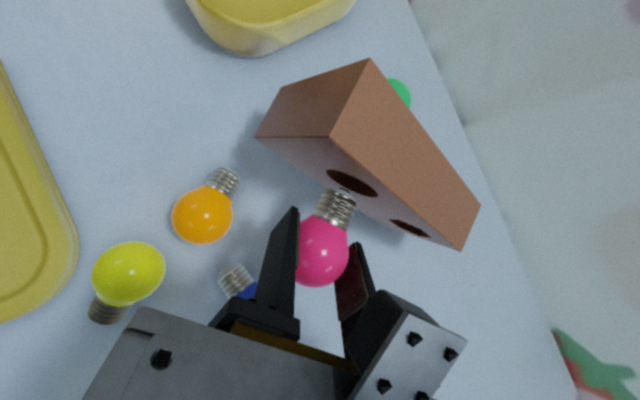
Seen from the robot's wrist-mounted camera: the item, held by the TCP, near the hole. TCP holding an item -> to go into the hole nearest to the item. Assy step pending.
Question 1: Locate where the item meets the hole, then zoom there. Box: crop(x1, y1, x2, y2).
crop(250, 150, 450, 350)
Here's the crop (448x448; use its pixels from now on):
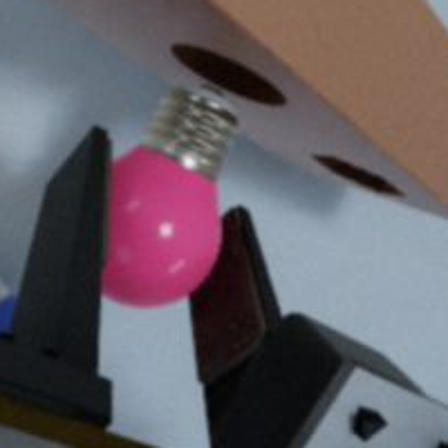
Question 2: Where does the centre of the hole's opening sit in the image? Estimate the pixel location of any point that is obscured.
(227, 76)
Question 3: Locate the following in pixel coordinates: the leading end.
(213, 87)
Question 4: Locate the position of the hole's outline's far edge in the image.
(221, 87)
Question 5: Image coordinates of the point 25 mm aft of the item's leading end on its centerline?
(176, 164)
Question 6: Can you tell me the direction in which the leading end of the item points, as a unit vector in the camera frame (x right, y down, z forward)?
[0.44, -0.89, 0.11]
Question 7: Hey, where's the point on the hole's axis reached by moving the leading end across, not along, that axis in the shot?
(221, 88)
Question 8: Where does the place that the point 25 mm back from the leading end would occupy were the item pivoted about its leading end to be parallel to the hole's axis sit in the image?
(175, 163)
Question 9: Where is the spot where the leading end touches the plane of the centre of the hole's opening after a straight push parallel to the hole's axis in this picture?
(219, 75)
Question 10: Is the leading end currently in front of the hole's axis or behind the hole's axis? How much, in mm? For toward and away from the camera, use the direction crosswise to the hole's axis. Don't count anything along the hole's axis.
Unclear from this view: somewhere between 1.0 mm behind and 13.0 mm behind. I'd look again from closer, or from another side.
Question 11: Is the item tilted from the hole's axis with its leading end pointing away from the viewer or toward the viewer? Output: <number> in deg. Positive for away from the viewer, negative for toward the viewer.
-1.0
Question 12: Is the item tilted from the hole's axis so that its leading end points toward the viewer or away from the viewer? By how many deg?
1.0° toward
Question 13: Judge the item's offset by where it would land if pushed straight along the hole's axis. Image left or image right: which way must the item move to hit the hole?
Image right
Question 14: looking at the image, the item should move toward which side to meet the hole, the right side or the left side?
the right side
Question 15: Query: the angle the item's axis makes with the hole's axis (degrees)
1.2
